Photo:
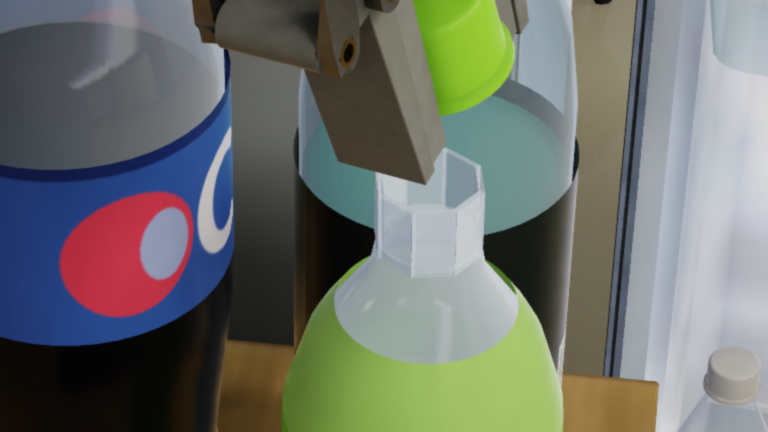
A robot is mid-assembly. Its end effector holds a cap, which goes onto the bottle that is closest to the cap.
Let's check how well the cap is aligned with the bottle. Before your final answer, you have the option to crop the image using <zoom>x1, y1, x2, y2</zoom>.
<zoom>260, 0, 660, 400</zoom>
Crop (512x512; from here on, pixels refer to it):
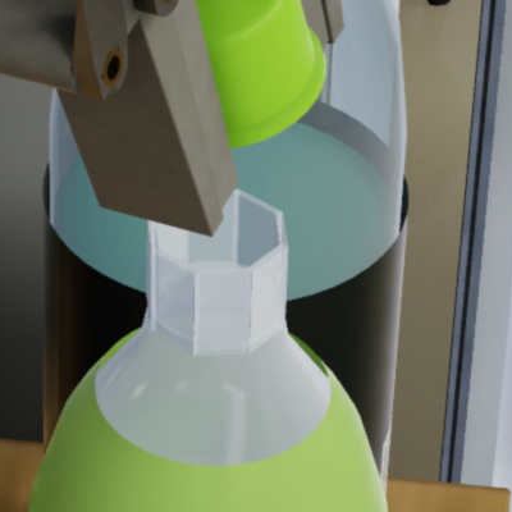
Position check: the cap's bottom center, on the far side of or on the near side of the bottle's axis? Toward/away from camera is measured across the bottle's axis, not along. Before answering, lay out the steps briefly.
Bottom at [234, 82], bottle at [217, 230]
Gap along the axis ≈ 38.2 mm
Pushed straight on, it lands at [228, 252]
Its miss has a component of 21.5 px to the near side
Scale that way ≈ 3.37 px/mm
Offset = 21.5 / 3.37 = 6.4 mm
Final answer: near side
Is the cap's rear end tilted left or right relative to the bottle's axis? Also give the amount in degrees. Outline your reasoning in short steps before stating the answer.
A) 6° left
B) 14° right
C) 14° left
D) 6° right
Bottom at [234, 82]
10 mm back along its center line: [222, 41]
If it were straight, that would be at [236, 35]
The difference has a component of 13.9 px left
At about 5.75 px/mm, that's 13.9 / 5.75 = 2.4 mm
Its rear end leans asin(2.4 / 10) = 14° that way, so its bottom points right
Final answer: C
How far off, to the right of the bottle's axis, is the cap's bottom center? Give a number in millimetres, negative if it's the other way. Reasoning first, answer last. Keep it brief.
Bottom at [234, 82], bottle at [217, 230]
Gap along the axis ≈ 38.2 mm
Pushed straight on, it lands at [228, 252]
Its miss has a component of 11.2 px right
Scale that way ≈ 5.46 px/mm
Offset = 11.2 / 5.46 = 2.1 mm
Final answer: 2.1
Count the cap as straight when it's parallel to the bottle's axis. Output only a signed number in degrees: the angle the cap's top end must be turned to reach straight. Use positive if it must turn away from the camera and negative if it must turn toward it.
9
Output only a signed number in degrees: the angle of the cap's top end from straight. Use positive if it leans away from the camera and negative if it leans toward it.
-9
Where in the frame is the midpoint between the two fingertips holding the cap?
[222, 108]
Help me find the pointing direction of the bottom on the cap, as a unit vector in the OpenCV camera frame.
[0.23, 0.67, 0.71]
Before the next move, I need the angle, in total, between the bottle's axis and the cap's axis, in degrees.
16°
